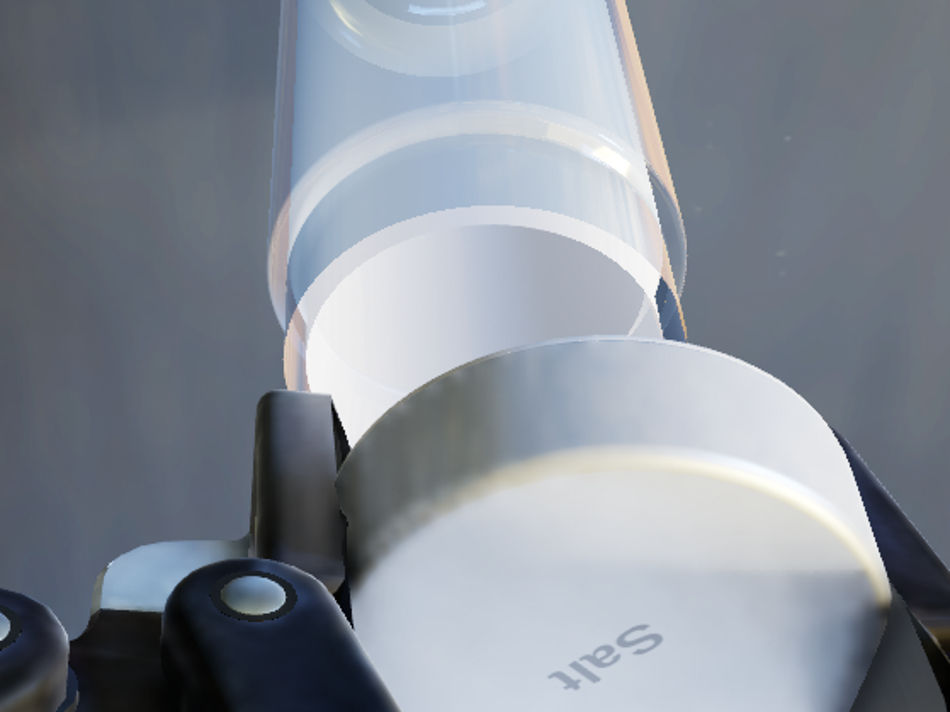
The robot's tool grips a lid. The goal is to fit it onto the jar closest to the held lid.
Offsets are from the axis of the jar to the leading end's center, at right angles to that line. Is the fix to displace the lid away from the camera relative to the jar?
Yes
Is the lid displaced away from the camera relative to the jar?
No
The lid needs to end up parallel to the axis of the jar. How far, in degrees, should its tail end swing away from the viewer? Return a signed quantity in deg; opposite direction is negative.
-0.3
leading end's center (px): [585, 526]
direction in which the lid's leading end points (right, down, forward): [0.02, -0.57, 0.82]
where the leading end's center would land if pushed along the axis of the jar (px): [545, 261]
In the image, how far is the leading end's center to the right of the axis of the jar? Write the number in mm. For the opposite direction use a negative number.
7.3
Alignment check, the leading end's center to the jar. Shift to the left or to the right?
left
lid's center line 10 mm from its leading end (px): [601, 623]
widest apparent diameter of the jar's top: 410 px
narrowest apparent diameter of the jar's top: 309 px
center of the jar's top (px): [476, 287]
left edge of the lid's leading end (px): [326, 551]
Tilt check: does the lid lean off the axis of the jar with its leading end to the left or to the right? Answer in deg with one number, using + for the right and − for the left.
-0.5
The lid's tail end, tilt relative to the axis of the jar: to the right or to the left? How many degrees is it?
right, 0.5 degrees
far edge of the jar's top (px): [496, 431]
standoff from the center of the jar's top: 34.8 mm
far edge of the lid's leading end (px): [602, 688]
